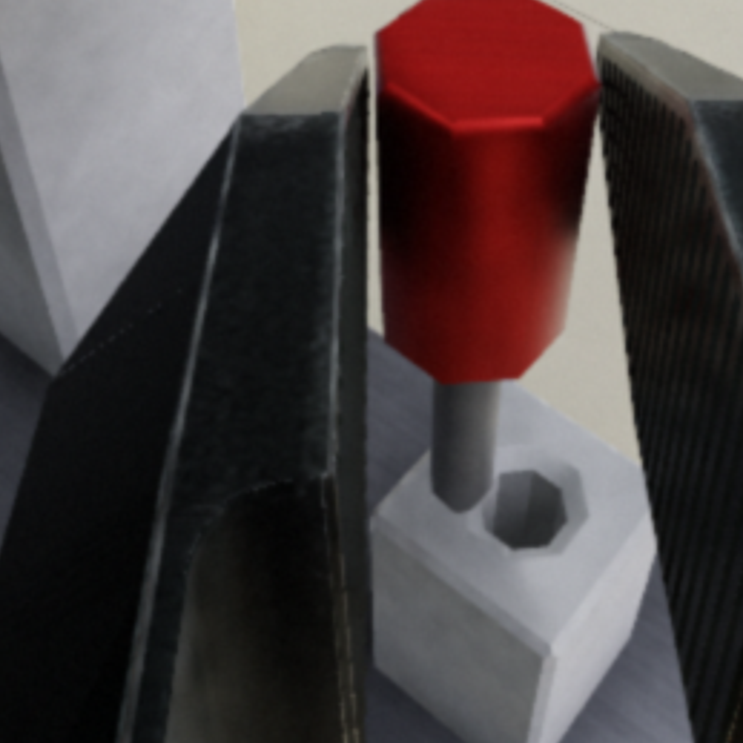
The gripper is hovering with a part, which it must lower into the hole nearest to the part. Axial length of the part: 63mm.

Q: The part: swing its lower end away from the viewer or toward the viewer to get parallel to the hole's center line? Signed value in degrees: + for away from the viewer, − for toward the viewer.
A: -1
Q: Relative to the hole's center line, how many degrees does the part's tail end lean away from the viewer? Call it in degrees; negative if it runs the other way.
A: -1
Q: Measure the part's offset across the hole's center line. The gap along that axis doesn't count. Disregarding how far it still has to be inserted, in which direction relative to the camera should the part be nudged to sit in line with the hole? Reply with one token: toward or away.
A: away
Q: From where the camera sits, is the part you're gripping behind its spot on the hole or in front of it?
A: In front
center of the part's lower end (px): x=459, y=502
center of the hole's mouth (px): x=524, y=499
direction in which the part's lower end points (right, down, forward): [-0.03, 0.72, 0.69]
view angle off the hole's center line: 30°
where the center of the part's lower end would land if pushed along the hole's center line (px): x=458, y=516
